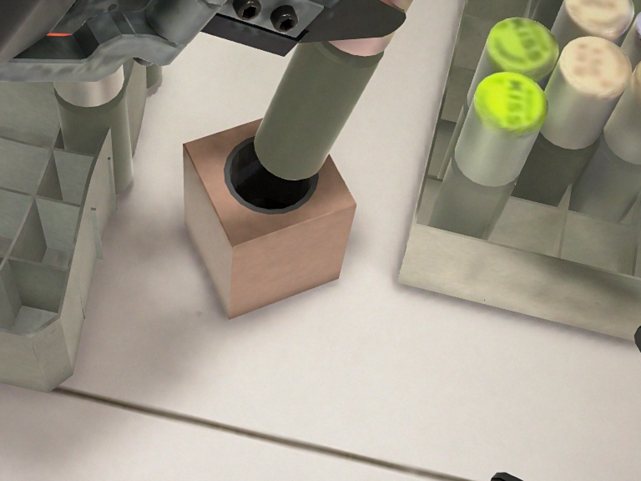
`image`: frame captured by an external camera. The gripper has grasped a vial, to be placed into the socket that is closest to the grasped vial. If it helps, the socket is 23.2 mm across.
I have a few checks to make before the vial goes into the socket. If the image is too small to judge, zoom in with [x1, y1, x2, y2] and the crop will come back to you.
[130, 0, 430, 300]
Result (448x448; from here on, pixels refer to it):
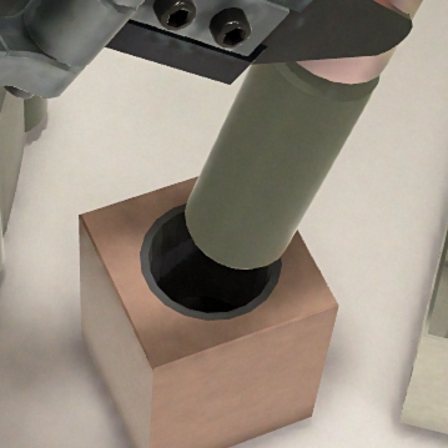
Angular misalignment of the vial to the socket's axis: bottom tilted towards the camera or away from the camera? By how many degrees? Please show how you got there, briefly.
Bottom at (233, 230)
30 mm back along its center line: (288, 123)
If it were straight, that would be at (246, 132)
The difference has a component of 18.5 px away from the camera
At about 4.79 px/mm, that's 18.5 / 4.79 = 3.9 mm
Its tail end leans asin(3.9 / 30) = 7° that way, so its bottom points towards the camera
So: 7° towards
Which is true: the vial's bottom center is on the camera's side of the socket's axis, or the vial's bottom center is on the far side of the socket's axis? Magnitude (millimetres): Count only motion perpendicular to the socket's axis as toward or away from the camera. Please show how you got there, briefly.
Bottom at (233, 230), socket at (211, 259)
Gap along the axis ≈ 8.3 mm
Pushed straight in, it lands at (230, 254)
Its miss has a component of 6.5 px away from the camera
Scale that way ≈ 4.51 px/mm
Offset = 6.5 / 4.51 = 1.4 mm
So: 1.4 mm to the far side
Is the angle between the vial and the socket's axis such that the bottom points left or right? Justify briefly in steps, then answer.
Bottom at (233, 230)
30 mm back along its center line: (288, 123)
If it were straight, that would be at (246, 132)
The difference has a component of 41.3 px right
At about 5.94 px/mm, that's 41.3 / 5.94 = 7.0 mm
Its tail end leans asin(7.0 / 30) = 13° that way, so its bottom points left
So: left
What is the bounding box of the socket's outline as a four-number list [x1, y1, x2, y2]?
[148, 207, 272, 312]
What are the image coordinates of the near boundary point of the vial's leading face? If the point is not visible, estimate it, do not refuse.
(230, 271)
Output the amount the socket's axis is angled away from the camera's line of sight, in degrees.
32
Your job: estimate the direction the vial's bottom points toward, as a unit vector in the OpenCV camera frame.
[-0.33, 0.55, 0.77]
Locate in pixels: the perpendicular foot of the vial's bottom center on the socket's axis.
(213, 234)
